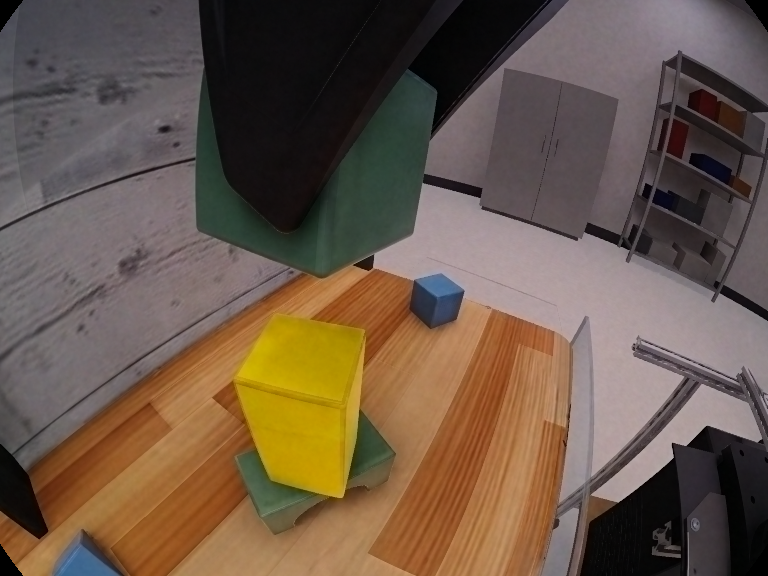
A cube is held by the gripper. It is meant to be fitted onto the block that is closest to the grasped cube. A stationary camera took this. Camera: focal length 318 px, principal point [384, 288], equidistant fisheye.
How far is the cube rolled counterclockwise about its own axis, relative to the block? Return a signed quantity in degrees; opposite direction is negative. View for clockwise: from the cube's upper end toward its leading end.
-21

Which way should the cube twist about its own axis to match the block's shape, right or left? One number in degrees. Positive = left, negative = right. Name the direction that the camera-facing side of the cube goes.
-21

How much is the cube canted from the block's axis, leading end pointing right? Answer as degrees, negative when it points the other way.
-4

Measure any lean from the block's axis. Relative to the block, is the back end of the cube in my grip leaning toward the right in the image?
Yes

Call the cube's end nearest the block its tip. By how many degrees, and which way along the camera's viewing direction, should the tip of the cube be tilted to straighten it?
6° away from the camera

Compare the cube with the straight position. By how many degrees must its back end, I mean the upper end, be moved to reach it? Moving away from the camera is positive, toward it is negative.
-6°

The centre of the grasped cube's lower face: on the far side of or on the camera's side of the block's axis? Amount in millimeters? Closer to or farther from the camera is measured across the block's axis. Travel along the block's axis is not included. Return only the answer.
7 mm to the camera's side

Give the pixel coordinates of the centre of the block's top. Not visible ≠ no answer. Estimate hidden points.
[303, 352]

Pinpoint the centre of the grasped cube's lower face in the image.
[308, 233]

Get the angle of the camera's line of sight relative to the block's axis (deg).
46

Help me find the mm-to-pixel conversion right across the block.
3.8

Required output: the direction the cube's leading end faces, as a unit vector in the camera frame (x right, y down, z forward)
[-0.14, 0.89, 0.43]

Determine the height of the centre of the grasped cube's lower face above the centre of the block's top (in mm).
36

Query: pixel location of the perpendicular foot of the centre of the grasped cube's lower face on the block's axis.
[298, 218]

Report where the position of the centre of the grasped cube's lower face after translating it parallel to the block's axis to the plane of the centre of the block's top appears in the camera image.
[312, 372]

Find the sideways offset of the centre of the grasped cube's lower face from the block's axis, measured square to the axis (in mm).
8
